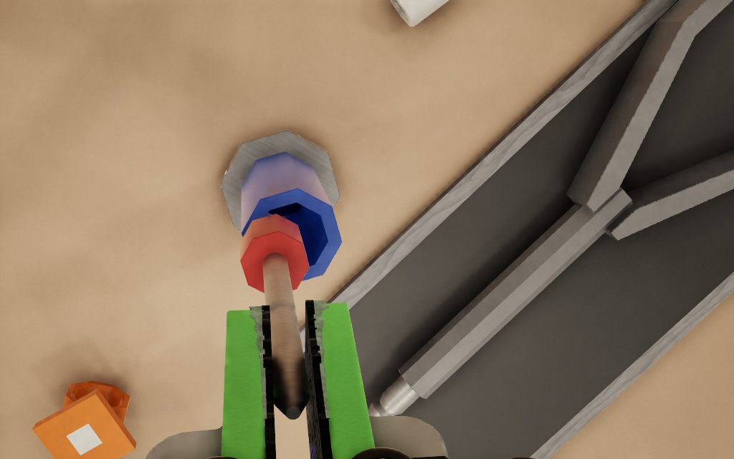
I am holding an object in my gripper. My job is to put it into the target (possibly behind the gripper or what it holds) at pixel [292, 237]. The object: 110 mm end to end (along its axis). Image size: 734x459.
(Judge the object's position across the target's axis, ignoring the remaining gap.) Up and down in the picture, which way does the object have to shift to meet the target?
Down
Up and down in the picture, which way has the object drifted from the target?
Up
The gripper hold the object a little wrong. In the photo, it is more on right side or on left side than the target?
Left side
